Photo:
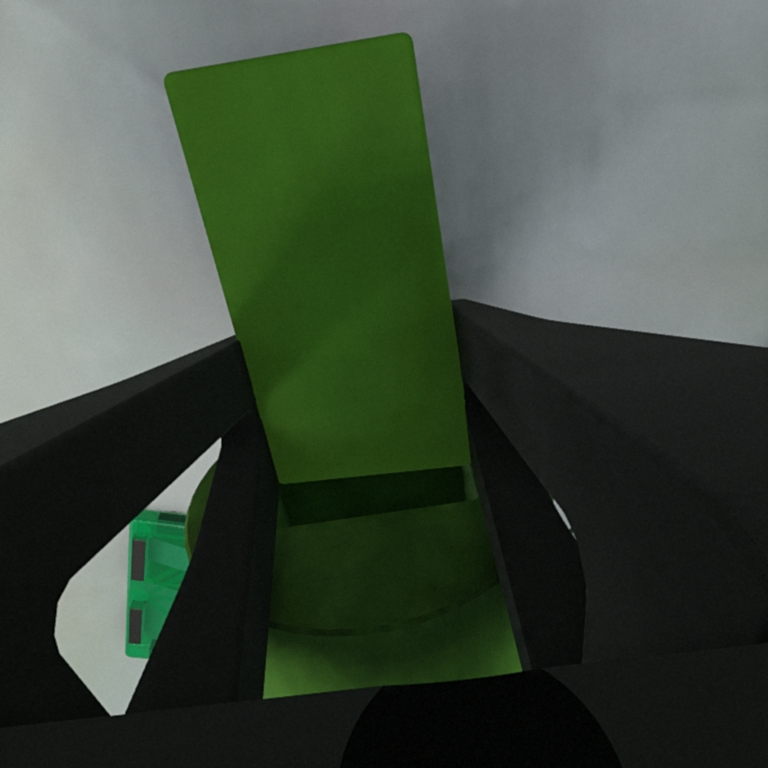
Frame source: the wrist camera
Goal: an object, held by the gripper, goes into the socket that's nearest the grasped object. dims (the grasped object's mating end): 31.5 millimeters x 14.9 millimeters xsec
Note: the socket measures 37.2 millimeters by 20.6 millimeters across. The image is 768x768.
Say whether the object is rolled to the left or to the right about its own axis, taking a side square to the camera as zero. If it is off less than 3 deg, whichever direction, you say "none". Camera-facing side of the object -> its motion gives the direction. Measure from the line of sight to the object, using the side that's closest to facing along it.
left

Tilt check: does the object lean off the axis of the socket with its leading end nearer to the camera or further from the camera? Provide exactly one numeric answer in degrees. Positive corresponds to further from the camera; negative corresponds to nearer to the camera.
-4.8

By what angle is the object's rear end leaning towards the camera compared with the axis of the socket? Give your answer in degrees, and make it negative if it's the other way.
-4.8

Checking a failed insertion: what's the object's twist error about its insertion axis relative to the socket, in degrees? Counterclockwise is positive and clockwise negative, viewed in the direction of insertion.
-3.5°

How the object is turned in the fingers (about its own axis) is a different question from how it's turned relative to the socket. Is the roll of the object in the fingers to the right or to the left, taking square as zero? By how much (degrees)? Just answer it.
1.2 deg left

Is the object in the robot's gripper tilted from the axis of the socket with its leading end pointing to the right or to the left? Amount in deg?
1.0 deg left

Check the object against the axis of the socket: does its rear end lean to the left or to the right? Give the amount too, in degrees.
1.0 deg right

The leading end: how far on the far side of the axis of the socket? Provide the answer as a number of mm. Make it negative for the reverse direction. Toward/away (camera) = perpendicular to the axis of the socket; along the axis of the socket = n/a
-4.9

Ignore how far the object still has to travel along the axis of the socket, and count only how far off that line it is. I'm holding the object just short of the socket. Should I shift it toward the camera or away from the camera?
I should shift it away from the camera.

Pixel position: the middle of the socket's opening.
(365, 476)

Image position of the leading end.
(376, 450)

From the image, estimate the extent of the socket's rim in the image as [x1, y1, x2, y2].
[256, 428, 479, 531]

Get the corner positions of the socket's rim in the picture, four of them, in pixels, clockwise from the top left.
(270, 456), (458, 428), (479, 499), (256, 531)

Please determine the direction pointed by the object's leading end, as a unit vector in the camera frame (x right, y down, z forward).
[0.13, 0.90, 0.42]

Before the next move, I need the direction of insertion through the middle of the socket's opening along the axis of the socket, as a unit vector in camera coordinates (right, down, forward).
[0.14, 0.86, 0.50]

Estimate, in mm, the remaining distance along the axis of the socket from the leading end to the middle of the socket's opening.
8.6 mm

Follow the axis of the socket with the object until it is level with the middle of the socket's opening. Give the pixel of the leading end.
(383, 490)
